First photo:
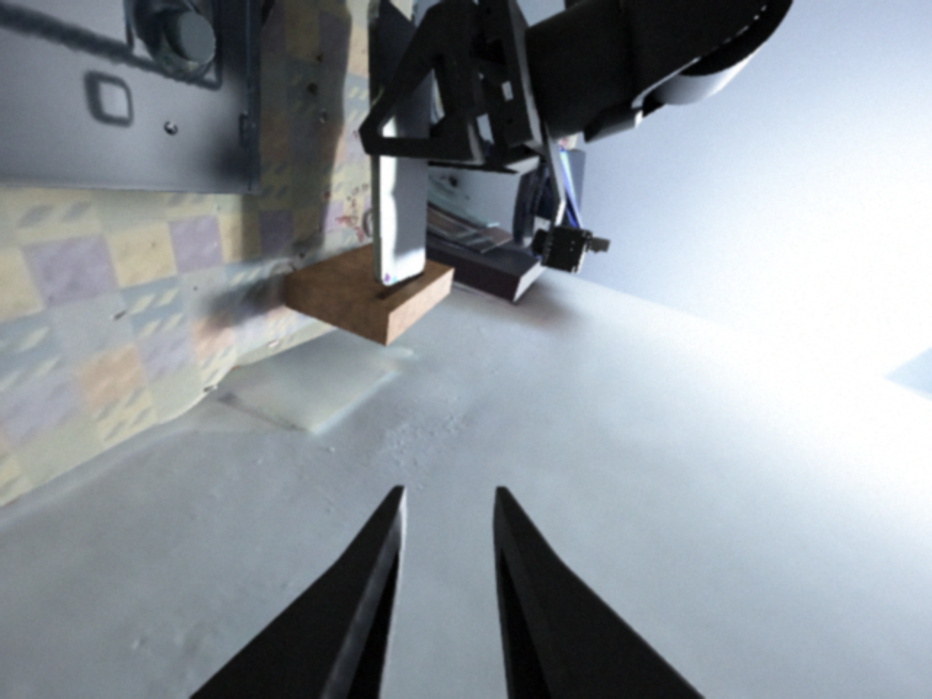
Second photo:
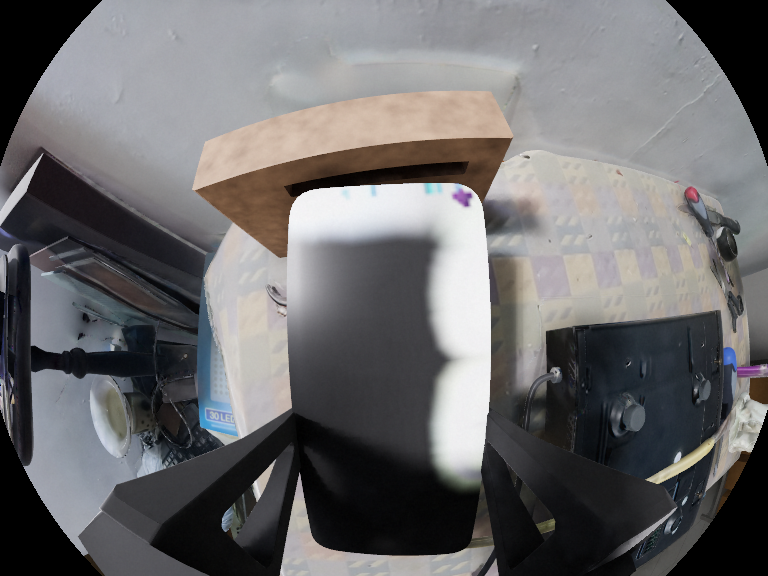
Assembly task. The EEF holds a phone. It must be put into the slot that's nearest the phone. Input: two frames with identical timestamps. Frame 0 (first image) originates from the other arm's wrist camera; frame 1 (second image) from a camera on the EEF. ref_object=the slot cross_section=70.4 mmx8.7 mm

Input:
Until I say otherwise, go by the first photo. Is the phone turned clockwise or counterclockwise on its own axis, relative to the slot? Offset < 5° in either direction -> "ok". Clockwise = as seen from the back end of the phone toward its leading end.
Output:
ok
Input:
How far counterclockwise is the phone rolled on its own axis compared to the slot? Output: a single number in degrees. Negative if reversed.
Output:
-0.3
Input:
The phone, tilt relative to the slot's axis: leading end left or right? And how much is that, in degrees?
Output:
5.9° right
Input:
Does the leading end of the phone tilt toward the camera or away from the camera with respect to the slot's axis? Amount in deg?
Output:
9.0° toward
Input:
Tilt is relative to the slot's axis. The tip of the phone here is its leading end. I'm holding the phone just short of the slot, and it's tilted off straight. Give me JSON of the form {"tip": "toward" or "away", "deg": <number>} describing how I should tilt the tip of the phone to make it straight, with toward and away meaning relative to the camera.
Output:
{"tip": "away", "deg": 9.0}
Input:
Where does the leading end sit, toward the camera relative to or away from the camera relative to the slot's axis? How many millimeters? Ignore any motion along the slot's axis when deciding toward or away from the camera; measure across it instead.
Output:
2.6 mm toward
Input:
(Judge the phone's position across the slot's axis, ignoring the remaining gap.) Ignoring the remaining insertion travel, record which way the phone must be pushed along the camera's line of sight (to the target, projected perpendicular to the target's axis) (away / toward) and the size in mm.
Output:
Away, 2.6 mm
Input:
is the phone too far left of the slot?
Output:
yes
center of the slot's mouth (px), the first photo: (401, 283)
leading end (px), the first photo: (401, 278)
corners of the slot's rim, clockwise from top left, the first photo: (372, 296), (416, 270), (425, 273), (383, 300)
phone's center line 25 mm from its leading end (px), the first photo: (401, 245)
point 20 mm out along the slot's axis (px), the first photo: (404, 259)
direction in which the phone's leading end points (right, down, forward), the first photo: [-0.08, 0.91, 0.41]
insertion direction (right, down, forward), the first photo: [-0.20, 0.83, 0.52]
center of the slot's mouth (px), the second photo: (375, 176)
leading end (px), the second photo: (384, 187)
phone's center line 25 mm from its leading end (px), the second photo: (386, 254)
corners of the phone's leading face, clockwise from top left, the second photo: (303, 189), (466, 182), (462, 190), (309, 197)
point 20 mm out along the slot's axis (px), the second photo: (381, 222)
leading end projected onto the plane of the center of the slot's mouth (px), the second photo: (382, 174)
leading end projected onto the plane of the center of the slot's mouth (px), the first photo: (400, 285)
